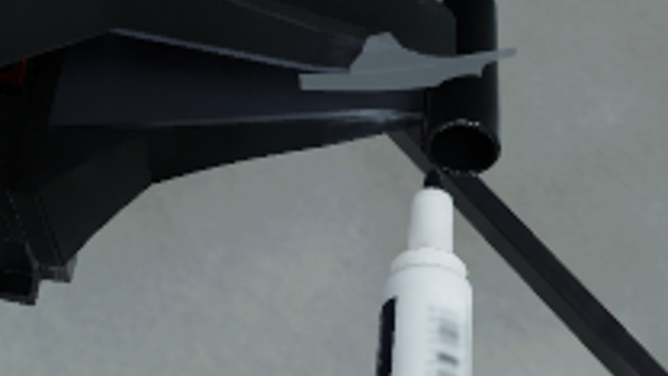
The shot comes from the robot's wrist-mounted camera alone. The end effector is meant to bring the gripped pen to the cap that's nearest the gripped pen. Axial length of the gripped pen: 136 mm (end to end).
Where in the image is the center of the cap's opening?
(461,150)

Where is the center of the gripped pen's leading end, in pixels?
(433,169)

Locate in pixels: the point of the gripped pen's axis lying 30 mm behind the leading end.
(426,307)

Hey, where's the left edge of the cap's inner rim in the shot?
(429,147)

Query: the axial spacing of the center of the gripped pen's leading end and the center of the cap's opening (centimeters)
0.3 cm

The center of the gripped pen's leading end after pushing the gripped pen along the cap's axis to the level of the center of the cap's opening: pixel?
(434,155)

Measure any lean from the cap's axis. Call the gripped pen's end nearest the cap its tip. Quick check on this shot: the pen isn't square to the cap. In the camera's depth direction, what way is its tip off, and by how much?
Away from the camera, 3°

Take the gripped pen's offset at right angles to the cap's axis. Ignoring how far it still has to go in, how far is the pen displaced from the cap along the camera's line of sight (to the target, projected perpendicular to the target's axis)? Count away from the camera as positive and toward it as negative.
+2 mm

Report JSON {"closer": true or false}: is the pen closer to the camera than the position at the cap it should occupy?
{"closer": false}
